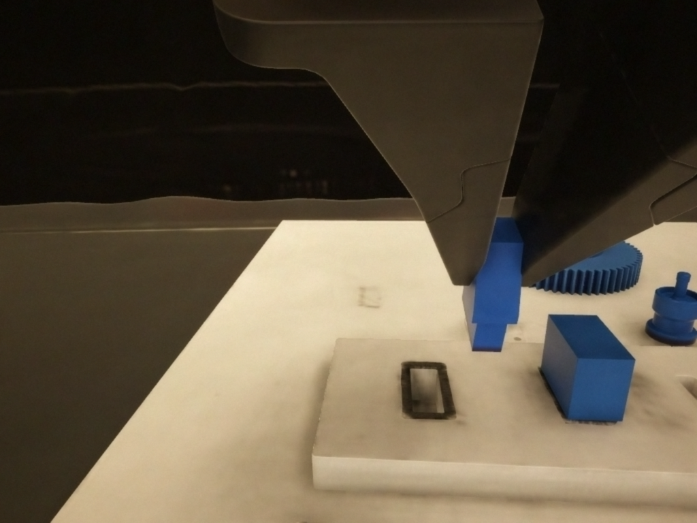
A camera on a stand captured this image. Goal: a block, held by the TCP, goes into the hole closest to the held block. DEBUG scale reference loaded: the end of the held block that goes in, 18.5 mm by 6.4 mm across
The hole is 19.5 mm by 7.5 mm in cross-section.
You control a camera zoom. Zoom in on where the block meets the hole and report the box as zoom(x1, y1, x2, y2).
zoom(347, 110, 697, 460)
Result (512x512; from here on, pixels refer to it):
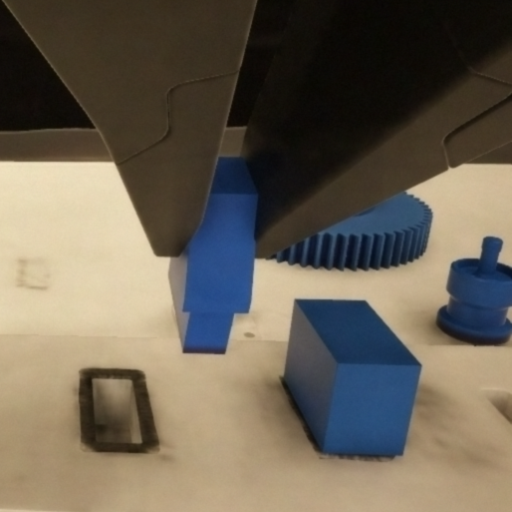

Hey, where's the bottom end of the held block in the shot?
(194, 311)

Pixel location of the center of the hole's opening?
(115, 406)

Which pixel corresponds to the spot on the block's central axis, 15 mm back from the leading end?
(208, 239)

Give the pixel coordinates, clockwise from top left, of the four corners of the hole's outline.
(91, 374), (132, 376), (143, 444), (95, 442)

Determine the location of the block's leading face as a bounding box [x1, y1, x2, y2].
[167, 274, 225, 354]

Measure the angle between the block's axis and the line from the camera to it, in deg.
48 deg

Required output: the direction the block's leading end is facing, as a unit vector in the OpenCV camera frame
[0.02, 0.81, 0.59]

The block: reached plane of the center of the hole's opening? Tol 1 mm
No

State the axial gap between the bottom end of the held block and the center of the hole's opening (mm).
17 mm

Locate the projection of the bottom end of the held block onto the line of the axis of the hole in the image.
(119, 316)

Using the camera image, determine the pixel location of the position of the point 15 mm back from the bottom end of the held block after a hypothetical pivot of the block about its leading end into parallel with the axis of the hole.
(202, 225)

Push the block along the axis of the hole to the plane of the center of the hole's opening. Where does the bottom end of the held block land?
(187, 401)

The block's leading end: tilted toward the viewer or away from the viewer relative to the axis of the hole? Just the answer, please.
Away

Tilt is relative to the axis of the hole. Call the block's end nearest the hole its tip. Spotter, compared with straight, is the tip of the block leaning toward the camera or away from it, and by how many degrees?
Away from the camera, 16°

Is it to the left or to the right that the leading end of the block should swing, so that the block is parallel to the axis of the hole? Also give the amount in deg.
Right, 3 deg

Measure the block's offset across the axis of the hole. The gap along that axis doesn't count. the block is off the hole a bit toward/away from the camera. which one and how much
away, 4 mm

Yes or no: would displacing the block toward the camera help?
Yes

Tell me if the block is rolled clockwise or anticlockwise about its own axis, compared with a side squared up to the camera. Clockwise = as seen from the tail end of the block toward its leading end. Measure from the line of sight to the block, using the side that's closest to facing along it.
Anticlockwise
